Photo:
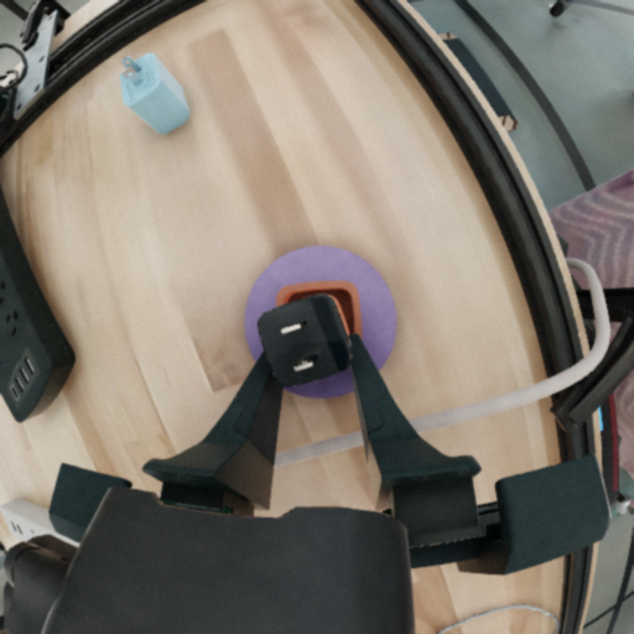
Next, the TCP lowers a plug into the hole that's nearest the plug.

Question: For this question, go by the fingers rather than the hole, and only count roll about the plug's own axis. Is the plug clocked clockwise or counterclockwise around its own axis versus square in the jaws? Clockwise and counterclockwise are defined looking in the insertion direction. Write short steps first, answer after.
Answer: Across its leading end, its midline runs from [305, 301] to [324, 361]
Square in the fingers, that would run from [312, 300] to [317, 362]
So it's rolled about 13° counterclockwise
Answer: counterclockwise
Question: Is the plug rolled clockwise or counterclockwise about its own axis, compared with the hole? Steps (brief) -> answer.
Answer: Across its leading end, its midline runs from [305, 301] to [324, 361]
Matched to the hole, that would run from [312, 300] to [317, 362]
So it's rolled about 14° counterclockwise
Answer: counterclockwise
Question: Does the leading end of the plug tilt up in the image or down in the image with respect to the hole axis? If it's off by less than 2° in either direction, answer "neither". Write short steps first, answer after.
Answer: Leading end at [314, 331]
50 mm back along its center line: [298, 346]
If it were straight, that would be at [298, 343]
The difference has a component of 2.7 px down in the image
At about 3.03 px/mm, that's 2.7 / 3.03 = 0.9 mm
Its tail end leans asin(0.9 / 50) = 1° that way, so its leading end points up in the image
Answer: neither
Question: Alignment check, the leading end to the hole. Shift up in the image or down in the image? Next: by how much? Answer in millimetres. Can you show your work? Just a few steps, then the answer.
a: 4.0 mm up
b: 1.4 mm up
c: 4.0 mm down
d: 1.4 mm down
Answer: Leading end at [314, 331], hole at [318, 323]
Gap along the axis ≈ 3.2 mm
Pushed straight in, it lands at [315, 331]
Its miss has a component of 8.2 px down in the image
Scale that way ≈ 2.04 px/mm
Offset = 8.2 / 2.04 = 4.0 mm
Answer: a
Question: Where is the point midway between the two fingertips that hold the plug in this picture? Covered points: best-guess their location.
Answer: [315, 344]
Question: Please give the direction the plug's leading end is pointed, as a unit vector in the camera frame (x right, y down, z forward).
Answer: [0.10, -0.05, 0.99]
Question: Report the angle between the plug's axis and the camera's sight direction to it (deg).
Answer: 8
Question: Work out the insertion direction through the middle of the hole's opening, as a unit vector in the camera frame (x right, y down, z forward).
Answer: [0.10, -0.03, 0.99]
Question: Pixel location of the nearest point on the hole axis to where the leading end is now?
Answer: [318, 323]
